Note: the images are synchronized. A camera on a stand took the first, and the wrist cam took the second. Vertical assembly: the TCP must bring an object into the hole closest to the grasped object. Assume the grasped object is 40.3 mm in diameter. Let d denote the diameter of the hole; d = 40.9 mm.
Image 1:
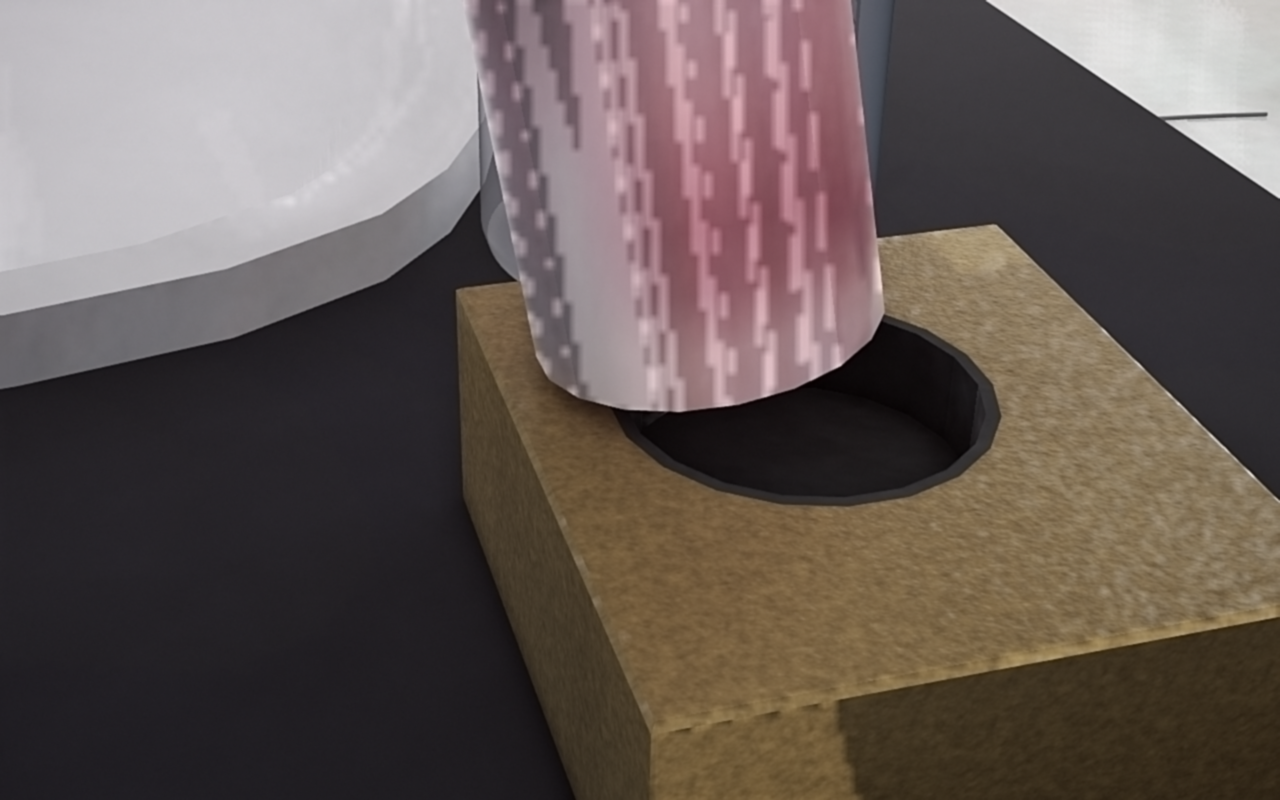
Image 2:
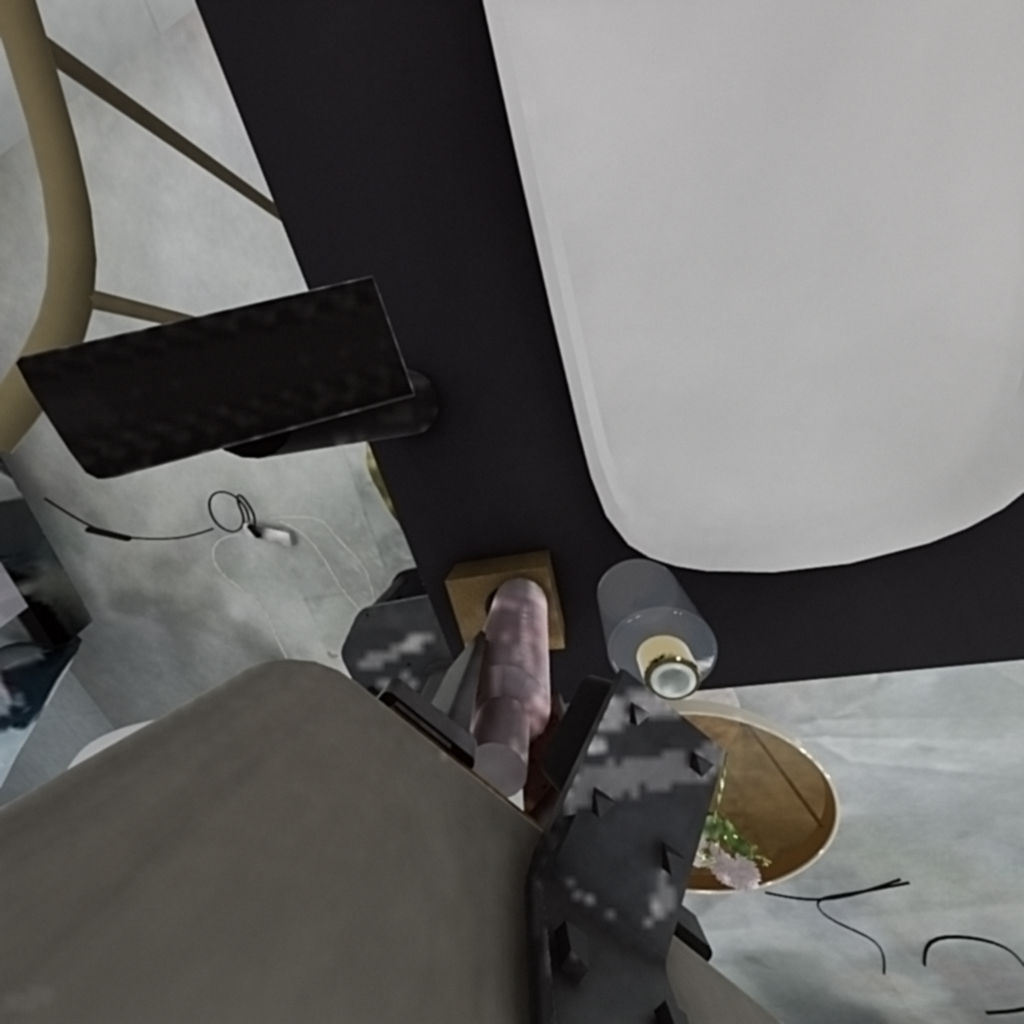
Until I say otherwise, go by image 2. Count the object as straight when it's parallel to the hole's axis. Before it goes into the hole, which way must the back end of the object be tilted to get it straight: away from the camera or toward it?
The back end must be tilted 11° away from the camera.
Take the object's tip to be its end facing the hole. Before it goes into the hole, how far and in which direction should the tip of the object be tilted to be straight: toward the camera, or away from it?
11° toward the camera
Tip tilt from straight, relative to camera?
11° away from the camera.
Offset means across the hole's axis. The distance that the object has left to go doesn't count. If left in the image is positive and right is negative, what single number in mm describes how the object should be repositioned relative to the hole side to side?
+5.3 mm
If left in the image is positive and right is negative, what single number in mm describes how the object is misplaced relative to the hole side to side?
-5.3 mm
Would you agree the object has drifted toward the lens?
Yes
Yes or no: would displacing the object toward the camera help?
No
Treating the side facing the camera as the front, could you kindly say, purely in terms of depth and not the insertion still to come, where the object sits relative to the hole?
In front of it
